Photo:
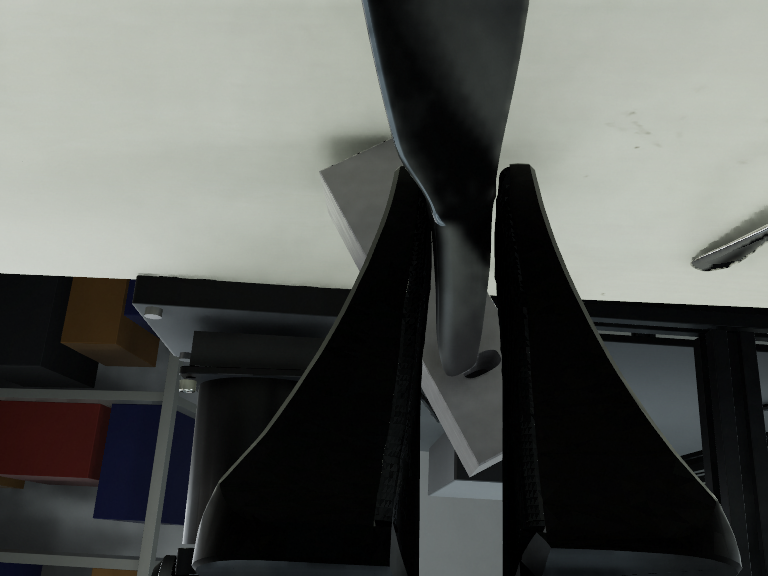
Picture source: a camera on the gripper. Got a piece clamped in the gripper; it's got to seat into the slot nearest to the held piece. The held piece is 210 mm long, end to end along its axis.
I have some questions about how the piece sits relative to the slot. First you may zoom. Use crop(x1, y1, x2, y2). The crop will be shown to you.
crop(380, 300, 540, 460)
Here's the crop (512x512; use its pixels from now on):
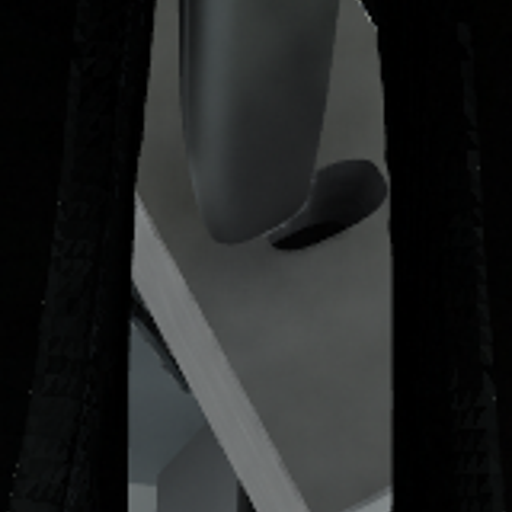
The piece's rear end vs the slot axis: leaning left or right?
left
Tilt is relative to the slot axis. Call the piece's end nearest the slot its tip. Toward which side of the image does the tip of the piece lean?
Right
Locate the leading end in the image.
(255, 211)
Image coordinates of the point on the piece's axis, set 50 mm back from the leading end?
(256, 44)
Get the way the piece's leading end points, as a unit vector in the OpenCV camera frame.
[0.09, 0.33, 0.94]
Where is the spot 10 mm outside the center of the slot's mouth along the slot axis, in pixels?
(334, 177)
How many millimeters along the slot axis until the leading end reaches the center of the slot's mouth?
Hard to tell when looking along the axis: probably 0 to 10 mm. A side view would help.
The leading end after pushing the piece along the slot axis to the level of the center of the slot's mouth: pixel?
(251, 223)
